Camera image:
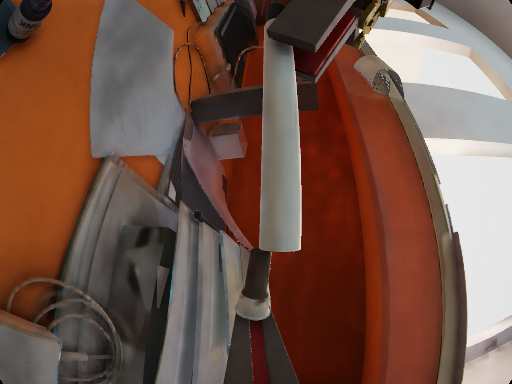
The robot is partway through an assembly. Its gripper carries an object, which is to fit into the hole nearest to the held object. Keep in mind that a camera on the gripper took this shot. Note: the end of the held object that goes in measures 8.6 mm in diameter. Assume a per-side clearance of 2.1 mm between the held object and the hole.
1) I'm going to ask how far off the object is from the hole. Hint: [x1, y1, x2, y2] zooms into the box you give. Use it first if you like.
[210, 230, 320, 340]
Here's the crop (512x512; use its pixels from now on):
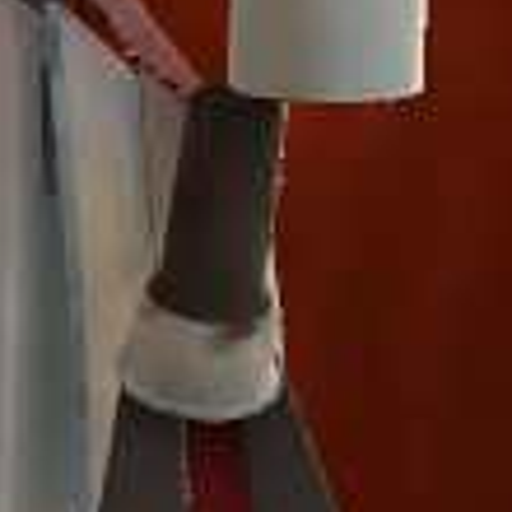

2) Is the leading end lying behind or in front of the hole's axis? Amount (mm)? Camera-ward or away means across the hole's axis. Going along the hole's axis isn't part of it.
Unclear from this view: probably between 2.0 mm in front and 9.0 mm behind. I'd look again from closer, or from another side.

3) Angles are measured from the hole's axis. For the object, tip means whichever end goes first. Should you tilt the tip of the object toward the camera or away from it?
away

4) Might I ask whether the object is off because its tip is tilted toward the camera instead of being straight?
Yes

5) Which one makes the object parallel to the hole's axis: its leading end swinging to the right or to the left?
left

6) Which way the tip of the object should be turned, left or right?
It should be turned to the left.
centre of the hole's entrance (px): (325, 87)
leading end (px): (238, 95)
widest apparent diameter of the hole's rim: 167 px
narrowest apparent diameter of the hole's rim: 21 px
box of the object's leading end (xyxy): [188, 80, 288, 110]
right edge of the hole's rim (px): (409, 87)
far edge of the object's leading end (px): (241, 82)
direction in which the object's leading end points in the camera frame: [0.13, -0.99, -0.01]
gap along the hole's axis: 1.3 mm
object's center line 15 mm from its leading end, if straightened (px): (235, 267)
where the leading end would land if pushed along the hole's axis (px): (238, 79)
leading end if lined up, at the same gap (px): (325, 104)
